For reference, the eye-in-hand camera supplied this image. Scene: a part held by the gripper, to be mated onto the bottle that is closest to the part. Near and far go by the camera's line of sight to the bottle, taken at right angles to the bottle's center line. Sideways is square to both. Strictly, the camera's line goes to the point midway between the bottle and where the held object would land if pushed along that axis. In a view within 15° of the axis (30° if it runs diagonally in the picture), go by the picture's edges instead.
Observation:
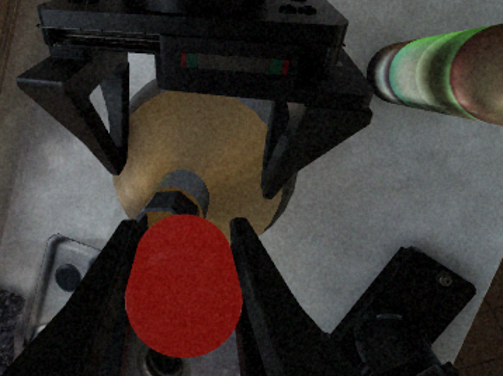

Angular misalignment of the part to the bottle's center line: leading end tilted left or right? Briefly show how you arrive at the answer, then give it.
Leading end at [183, 258]
20 mm back along its center line: [183, 305]
If it were straight, that would be at [169, 304]
The difference has a component of 13.2 px right
At about 3.89 px/mm, that's 13.2 / 3.89 = 3.4 mm
Its back end leans asin(3.4 / 20) = 10° that way, so its leading end points left
Answer: left
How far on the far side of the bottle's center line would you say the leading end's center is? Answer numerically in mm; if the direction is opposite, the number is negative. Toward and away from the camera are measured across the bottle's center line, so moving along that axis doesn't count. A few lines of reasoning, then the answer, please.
Leading end at [183, 258], bottle at [161, 240]
Gap along the axis ≈ 11.8 mm
Pushed straight on, it lands at [189, 238]
Its miss has a component of 13.2 px closer to the camera
Scale that way ≈ 2.48 px/mm
Offset = 13.2 / 2.48 = 5.3 mm
Answer: -5.3
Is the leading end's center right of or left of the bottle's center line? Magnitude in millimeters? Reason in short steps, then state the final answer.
Leading end at [183, 258], bottle at [161, 240]
Gap along the axis ≈ 11.8 mm
Pushed straight on, it lands at [189, 238]
Its miss has a component of 25.6 px right
Scale that way ≈ 2.71 px/mm
Offset = 25.6 / 2.71 = 9.4 mm
Answer: right, 9.4 mm
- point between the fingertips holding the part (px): [184, 229]
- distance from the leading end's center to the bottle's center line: 10.9 mm
